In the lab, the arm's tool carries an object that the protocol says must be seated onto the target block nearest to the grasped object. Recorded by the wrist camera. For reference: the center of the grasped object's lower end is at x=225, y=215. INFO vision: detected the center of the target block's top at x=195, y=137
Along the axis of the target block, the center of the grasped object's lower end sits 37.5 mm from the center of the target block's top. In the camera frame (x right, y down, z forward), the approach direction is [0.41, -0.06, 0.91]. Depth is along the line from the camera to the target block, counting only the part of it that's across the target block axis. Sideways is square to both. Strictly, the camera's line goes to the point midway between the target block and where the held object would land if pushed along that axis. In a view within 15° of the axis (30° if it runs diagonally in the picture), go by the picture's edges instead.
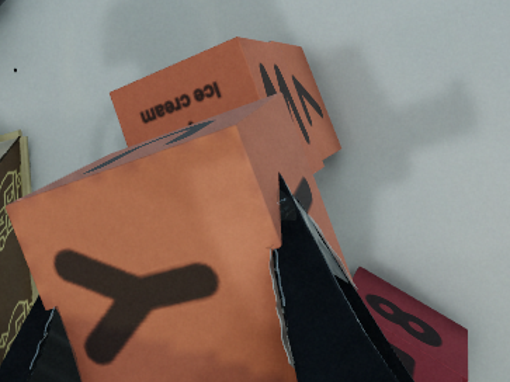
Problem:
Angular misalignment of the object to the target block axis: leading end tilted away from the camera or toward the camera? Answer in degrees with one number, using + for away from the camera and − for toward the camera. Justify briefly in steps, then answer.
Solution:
Leading end at x=225, y=215
30 mm back along its center line: x=190, y=257
If it were straight, that would be at x=177, y=243
The difference has a component of 7.4 px toward the camera
At about 4.24 px/mm, that's 7.4 / 4.24 = 1.7 mm
Its rear end leans asin(1.7 / 30) = 3° that way, so its leading end points away from the camera
Answer: 3
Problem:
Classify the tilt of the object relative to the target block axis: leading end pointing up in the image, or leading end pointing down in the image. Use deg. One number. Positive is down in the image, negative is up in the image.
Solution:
-7
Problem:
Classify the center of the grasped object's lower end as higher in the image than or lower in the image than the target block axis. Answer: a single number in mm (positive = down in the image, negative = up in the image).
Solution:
23.6
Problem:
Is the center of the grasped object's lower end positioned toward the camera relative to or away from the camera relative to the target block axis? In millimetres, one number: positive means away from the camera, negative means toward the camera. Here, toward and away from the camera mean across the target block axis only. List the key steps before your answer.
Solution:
Leading end at x=225, y=215, target block at x=195, y=137
Gap along the axis ≈ 37.5 mm
Pushed straight on, it lands at x=266, y=191
Its miss has a component of 47.7 px toward the camera
Scale that way ≈ 2.99 px/mm
Offset = 47.7 / 2.99 = 16.0 mm
Answer: -16.0
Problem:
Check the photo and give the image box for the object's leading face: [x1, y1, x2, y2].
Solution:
[108, 91, 353, 325]
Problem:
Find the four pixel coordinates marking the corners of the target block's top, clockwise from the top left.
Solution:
x=107, y=92, x=237, y=34, x=293, y=188, x=155, y=231
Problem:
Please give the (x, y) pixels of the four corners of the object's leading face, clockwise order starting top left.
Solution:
x=108, y=154, x=282, y=91, x=353, y=282, x=174, y=325
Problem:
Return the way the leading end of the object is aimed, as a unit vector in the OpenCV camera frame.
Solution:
[0.31, -0.15, 0.94]
